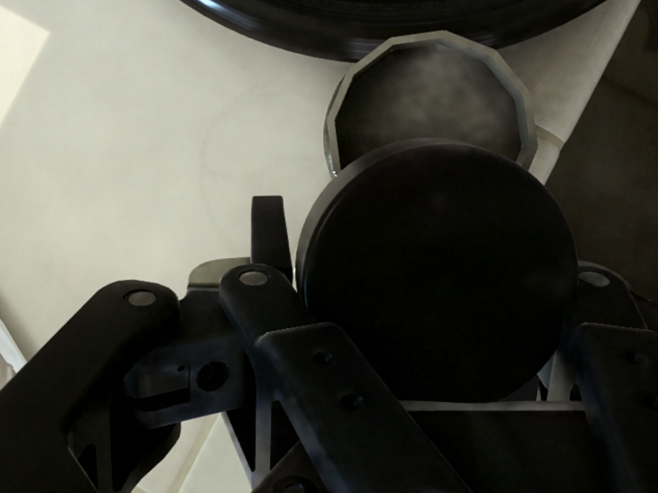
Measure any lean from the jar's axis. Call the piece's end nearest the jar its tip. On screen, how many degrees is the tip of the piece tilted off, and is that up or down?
10°, up

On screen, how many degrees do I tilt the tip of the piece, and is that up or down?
10°, down

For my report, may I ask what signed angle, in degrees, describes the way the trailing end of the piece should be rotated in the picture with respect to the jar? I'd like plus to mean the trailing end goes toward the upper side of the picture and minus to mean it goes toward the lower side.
+10°

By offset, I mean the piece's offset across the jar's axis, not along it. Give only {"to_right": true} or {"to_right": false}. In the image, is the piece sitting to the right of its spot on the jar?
{"to_right": false}

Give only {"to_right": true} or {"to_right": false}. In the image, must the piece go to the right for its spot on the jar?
{"to_right": true}

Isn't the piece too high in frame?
No

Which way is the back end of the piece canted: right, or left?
It's canted right.

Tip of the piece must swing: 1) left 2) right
2
